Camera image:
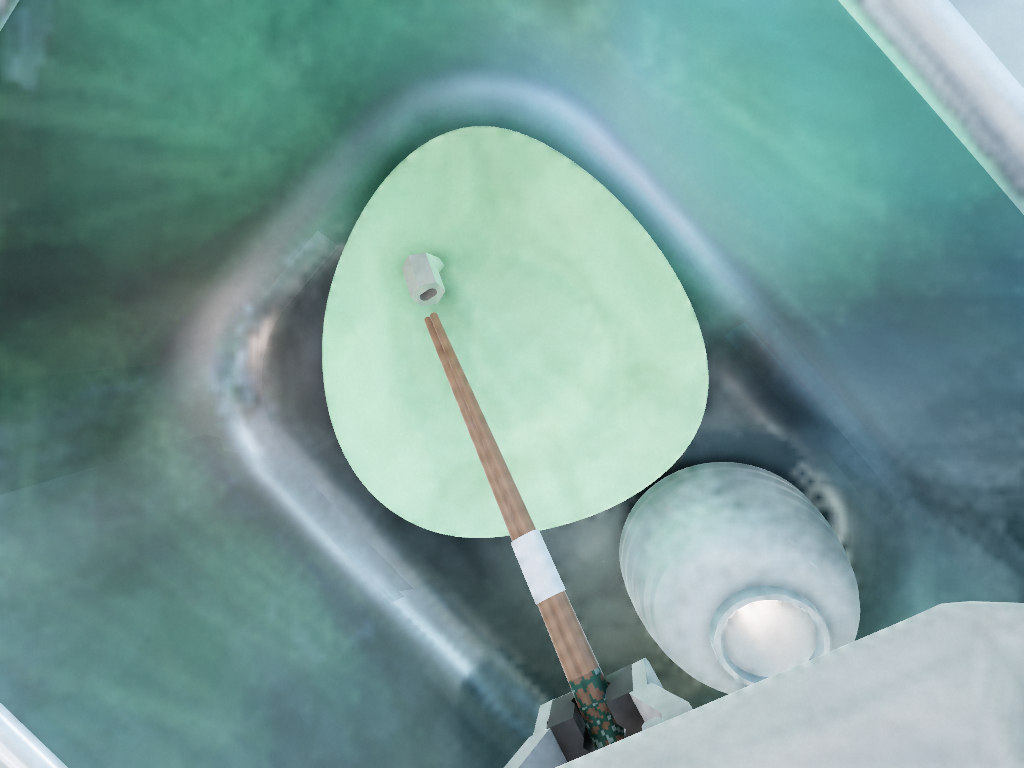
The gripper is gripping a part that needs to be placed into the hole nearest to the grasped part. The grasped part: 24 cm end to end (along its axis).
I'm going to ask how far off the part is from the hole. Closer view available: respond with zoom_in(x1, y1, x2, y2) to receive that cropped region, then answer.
zoom_in(370, 250, 490, 370)
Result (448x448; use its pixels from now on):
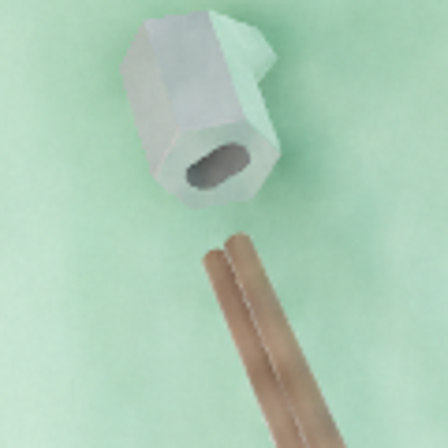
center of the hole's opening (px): (218, 166)
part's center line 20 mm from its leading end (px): (272, 358)
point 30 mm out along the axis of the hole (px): (270, 325)
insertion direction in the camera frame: [-0.33, -0.81, 0.48]
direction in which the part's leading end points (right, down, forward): [-0.39, -0.79, 0.47]

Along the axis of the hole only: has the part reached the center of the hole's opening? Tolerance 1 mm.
no
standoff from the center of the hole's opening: 17.8 mm
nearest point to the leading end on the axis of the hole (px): (248, 258)
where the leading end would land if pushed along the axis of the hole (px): (195, 156)
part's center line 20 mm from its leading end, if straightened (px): (262, 361)

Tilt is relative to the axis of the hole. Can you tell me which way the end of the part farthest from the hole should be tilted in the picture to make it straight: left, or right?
Left

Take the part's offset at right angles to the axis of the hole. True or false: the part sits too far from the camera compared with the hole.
False

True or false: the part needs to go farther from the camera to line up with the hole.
True
